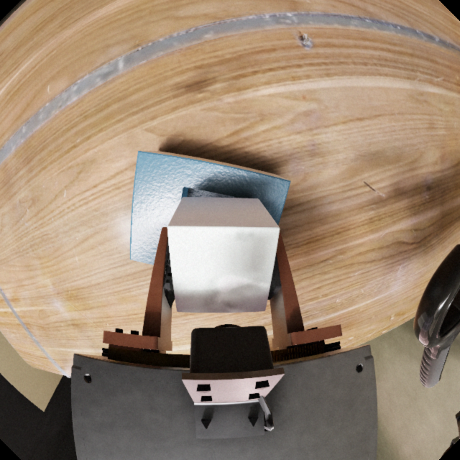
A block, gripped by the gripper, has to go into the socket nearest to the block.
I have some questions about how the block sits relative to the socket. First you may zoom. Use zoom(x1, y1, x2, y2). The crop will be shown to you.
zoom(160, 100, 360, 300)
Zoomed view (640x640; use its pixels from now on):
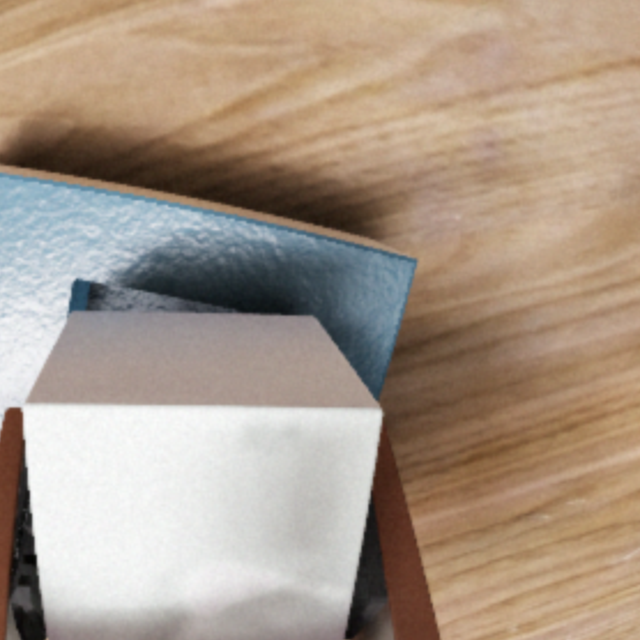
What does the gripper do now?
Swing the block's tail end 3° left and 3° to the near side, pivoting on its leading end. Turn it 10° clockwise, as seen from its tail end. Move the block 4.8 mm left and 1.4 mm to the far side. Then slide it straight in.
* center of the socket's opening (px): (170, 420)
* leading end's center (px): (190, 429)
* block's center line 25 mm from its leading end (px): (194, 483)
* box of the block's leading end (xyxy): [70, 310, 316, 530]
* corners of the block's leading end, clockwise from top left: (70, 310), (316, 315), (294, 530), (80, 529)
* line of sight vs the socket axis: 21°
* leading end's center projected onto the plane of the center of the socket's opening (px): (191, 416)
